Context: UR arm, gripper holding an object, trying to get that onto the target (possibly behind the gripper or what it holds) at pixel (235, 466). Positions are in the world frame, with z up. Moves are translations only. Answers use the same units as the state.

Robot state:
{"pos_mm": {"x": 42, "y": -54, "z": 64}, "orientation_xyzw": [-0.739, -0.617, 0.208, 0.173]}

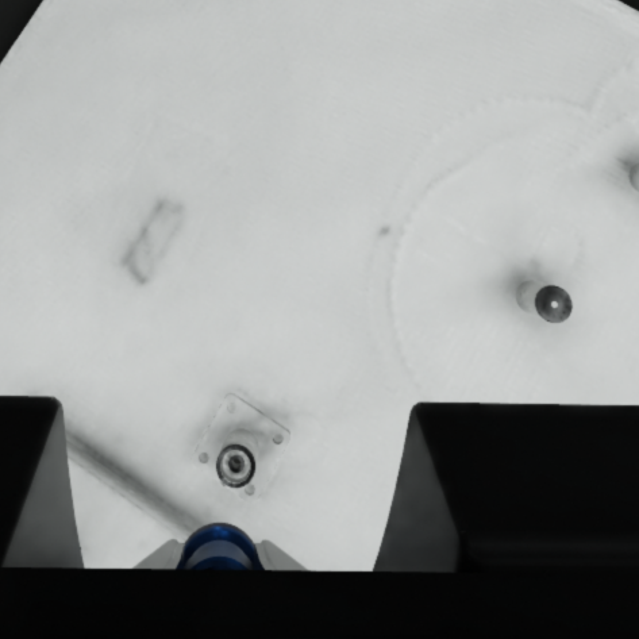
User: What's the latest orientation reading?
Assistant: [-0.739, -0.617, 0.208, 0.173]
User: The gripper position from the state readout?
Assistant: {"x": 42, "y": -54, "z": 64}
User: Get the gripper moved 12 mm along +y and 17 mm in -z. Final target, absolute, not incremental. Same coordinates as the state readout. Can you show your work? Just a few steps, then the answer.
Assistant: Now at {"x": 42, "y": -54, "z": 64}
Move by {"x": 0, "y": 12, "z": -17}
x: 42 + 0 = 42
y: -54 + 12 = -42
z: 64 - 17 = 47
So: {"x": 42, "y": -42, "z": 47}
